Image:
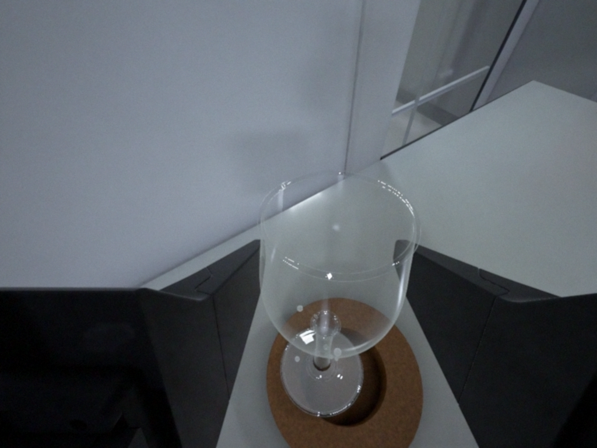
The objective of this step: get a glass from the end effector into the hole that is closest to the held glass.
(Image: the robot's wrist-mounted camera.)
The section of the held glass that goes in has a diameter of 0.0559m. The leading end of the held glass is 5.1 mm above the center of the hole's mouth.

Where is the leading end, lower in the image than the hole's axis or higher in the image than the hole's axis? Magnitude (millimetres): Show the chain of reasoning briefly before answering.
Leading end at (321, 367), hole at (342, 372)
Gap along the axis ≈ 5.1 mm
Pushed straight in, it lands at (321, 368)
Its miss has a component of 4.3 px toward the top of the picture
Scale that way ≈ 1.64 px/mm
Offset = 4.3 / 1.64 = 2.6 mm
So: Higher, 2.6 mm
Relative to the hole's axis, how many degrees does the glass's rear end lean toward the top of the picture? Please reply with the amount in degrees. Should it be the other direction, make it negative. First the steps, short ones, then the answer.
Leading end at (321, 367)
50 mm back along its center line: (324, 336)
If it were straight, that would be at (322, 354)
The difference has a component of 18.9 px toward the top of the picture
At about 2.01 px/mm, that's 18.9 / 2.01 = 9.4 mm
Its rear end leans asin(9.4 / 50) = 11° that way, so its leading end points toward the bottom of the picture
So: 11
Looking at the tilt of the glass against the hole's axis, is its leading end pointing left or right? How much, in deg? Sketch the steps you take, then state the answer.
Leading end at (321, 367)
50 mm back along its center line: (324, 336)
If it were straight, that would be at (322, 354)
The difference has a component of 3.1 px right
At about 1.85 px/mm, that's 3.1 / 1.85 = 1.7 mm
Its rear end leans asin(1.7 / 50) = 2° that way, so its leading end points left
So: Left, 2°
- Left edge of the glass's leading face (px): (280, 367)
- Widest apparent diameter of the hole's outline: 102 px
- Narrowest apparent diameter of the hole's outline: 86 px
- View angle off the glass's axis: 18°
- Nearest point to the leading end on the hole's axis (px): (342, 371)
